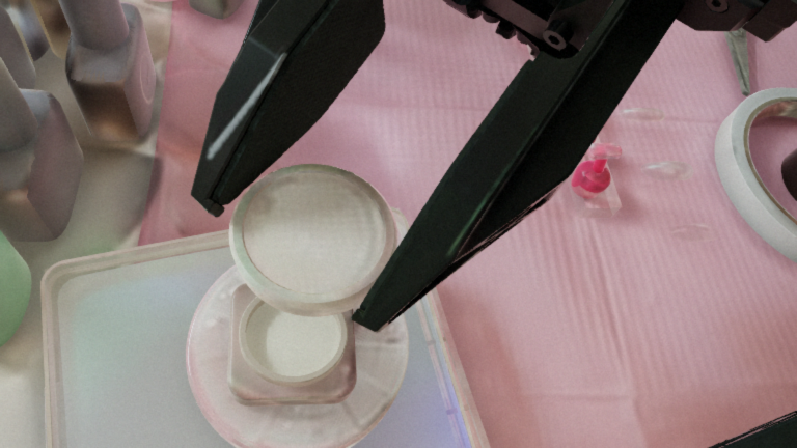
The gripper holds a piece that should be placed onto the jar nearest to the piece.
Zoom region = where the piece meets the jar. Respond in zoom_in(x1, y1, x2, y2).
zoom_in(80, 68, 460, 448)
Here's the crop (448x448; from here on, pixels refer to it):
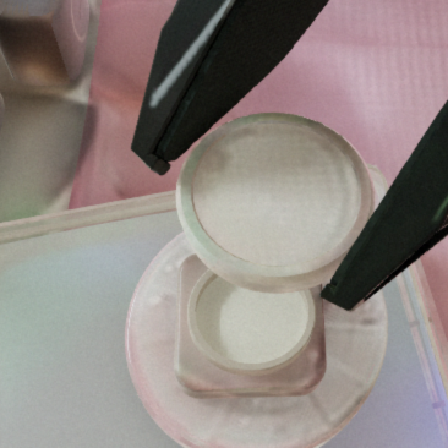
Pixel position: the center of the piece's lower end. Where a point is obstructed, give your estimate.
(277, 206)
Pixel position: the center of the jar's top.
(252, 310)
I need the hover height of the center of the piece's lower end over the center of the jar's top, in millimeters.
36.2
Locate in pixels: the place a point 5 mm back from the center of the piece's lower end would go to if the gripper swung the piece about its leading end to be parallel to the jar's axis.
(278, 191)
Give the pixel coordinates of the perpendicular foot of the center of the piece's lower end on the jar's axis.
(256, 234)
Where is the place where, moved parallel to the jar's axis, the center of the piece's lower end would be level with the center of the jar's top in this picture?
(268, 286)
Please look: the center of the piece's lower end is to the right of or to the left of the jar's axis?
Right
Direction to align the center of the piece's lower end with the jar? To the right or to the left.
Left
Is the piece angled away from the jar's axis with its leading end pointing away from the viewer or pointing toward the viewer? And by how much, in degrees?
4 degrees away
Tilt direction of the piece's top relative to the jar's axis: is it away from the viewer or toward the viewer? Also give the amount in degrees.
4 degrees toward
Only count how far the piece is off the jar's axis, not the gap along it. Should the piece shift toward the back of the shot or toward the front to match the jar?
Toward the front
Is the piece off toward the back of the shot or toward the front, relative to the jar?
Toward the back
